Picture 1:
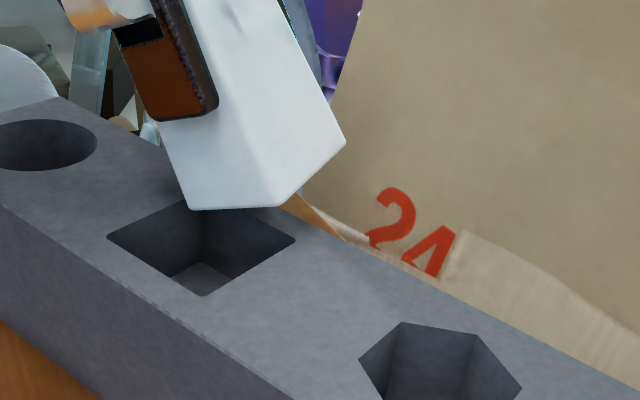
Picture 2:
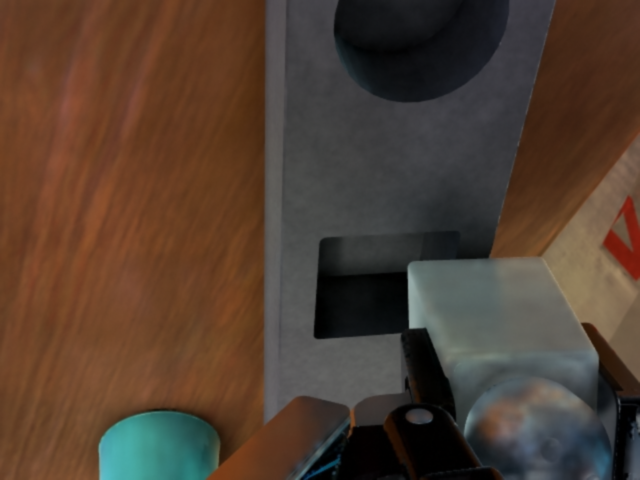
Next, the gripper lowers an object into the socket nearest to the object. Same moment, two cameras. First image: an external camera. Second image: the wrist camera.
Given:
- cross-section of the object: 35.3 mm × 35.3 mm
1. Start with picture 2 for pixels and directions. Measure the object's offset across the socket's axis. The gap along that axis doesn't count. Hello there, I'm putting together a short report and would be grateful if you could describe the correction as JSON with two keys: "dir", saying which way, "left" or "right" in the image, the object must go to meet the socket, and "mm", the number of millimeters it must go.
{"dir": "left", "mm": 20}
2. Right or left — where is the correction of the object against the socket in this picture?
Left
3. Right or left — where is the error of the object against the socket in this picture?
Right
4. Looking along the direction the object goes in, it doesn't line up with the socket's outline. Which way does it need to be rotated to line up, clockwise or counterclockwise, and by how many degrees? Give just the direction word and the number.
clockwise 5
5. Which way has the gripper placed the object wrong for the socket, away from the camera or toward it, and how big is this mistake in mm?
Away from the camera, 12 mm.
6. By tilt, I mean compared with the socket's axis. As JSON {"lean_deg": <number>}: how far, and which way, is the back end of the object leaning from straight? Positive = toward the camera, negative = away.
{"lean_deg": 28}
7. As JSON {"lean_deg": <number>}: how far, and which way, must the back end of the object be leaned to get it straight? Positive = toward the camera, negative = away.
{"lean_deg": -28}
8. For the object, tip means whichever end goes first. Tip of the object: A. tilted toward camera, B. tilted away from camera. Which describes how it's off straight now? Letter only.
B
